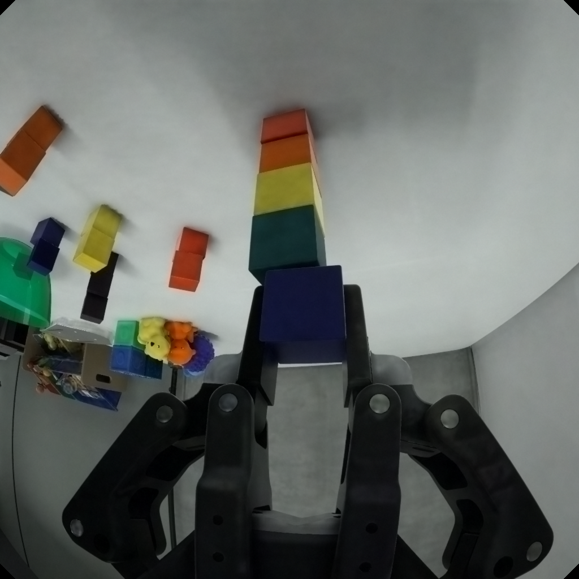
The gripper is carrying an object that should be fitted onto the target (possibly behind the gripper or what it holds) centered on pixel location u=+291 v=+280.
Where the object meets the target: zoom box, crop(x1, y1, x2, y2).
crop(170, 190, 350, 370)
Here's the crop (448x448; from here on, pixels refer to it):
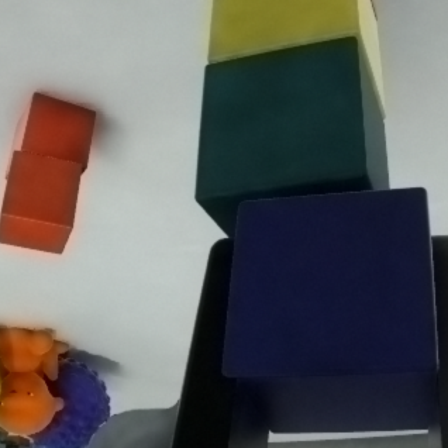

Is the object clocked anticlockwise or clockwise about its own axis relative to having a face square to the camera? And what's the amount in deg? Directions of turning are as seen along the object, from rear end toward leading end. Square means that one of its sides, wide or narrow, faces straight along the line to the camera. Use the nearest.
Anticlockwise, 9°

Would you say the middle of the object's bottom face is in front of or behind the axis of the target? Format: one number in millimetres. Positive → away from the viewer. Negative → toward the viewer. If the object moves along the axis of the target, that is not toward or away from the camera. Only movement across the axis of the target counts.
-3

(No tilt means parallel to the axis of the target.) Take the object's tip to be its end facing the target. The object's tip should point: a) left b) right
a

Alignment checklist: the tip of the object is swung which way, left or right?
right

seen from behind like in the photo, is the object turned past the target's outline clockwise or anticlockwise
clockwise

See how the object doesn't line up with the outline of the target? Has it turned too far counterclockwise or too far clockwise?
clockwise

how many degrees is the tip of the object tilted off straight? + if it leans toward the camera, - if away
-7°

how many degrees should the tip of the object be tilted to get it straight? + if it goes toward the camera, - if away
+7°

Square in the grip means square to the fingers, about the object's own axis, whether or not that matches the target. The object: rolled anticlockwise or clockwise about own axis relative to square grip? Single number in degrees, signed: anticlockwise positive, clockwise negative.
5
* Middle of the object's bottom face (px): [344, 241]
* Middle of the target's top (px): [301, 226]
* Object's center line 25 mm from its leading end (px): [341, 403]
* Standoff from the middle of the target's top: 4 mm
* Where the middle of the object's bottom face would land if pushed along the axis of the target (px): [343, 216]
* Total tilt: 8°
